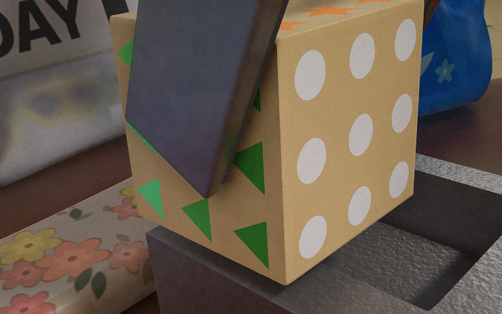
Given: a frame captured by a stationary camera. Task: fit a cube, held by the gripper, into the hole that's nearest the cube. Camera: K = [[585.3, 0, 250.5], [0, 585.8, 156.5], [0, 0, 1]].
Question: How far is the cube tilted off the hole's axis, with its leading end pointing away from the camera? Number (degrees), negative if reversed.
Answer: -3
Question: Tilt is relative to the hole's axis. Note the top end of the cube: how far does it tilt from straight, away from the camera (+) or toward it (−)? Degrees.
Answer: 3°
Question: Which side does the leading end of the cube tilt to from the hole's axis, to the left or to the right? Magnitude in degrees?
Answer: 1° left
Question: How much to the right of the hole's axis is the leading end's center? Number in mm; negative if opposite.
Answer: -31
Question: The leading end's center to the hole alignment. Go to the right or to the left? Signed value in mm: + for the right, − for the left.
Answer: 31
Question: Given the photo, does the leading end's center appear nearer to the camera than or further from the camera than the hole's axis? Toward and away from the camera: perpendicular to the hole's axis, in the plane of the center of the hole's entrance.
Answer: Nearer
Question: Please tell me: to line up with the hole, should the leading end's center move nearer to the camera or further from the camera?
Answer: Further
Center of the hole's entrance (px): (386, 215)
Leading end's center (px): (275, 206)
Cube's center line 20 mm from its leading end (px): (272, 139)
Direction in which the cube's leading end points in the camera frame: [0.06, 0.92, 0.39]
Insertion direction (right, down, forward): [0.08, 0.90, 0.43]
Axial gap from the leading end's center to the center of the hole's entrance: 7 mm
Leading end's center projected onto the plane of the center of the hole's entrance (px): (277, 228)
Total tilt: 3°
